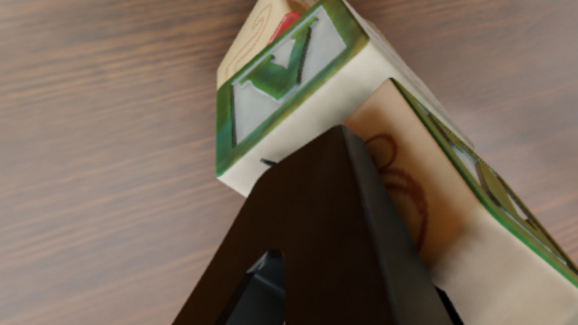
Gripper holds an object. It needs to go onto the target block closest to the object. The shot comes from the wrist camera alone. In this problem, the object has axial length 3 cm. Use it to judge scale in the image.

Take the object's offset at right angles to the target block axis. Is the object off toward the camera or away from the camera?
away from the camera
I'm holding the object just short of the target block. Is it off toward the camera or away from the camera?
It's off away from the camera.
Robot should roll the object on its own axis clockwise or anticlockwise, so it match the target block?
clockwise
